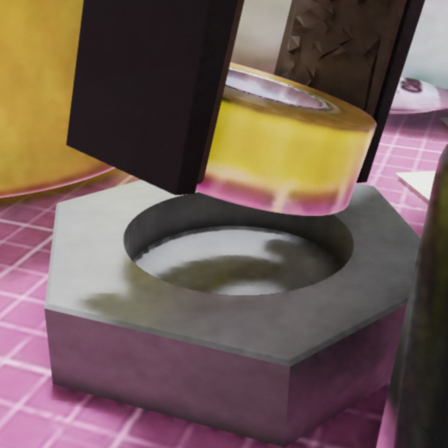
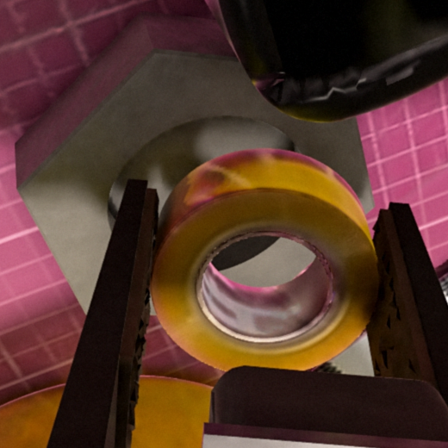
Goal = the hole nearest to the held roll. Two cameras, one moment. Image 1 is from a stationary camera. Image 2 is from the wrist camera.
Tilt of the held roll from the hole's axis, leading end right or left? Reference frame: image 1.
left
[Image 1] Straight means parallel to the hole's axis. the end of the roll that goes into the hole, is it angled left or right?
left
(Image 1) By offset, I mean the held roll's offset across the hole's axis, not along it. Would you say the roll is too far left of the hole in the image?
Yes
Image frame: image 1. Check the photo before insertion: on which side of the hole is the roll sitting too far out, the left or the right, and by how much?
The left, 1.5 mm
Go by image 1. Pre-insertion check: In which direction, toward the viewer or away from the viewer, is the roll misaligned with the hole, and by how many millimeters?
Toward the viewer, 7.7 mm
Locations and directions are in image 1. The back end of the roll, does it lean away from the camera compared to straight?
Yes
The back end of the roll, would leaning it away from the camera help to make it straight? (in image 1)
No
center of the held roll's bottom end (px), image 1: [232, 166]
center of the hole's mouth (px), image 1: [238, 234]
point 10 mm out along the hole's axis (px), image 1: [239, 190]
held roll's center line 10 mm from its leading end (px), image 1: [247, 115]
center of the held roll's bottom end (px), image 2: [261, 239]
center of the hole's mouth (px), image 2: [209, 200]
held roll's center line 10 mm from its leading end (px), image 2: [263, 269]
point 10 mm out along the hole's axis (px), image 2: [220, 229]
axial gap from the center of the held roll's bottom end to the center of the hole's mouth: 18.1 mm
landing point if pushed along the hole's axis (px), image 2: [240, 184]
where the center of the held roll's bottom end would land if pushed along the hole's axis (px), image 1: [230, 252]
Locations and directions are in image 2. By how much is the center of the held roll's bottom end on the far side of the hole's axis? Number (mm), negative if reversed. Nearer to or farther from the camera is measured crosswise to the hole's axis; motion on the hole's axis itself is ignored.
-1.1
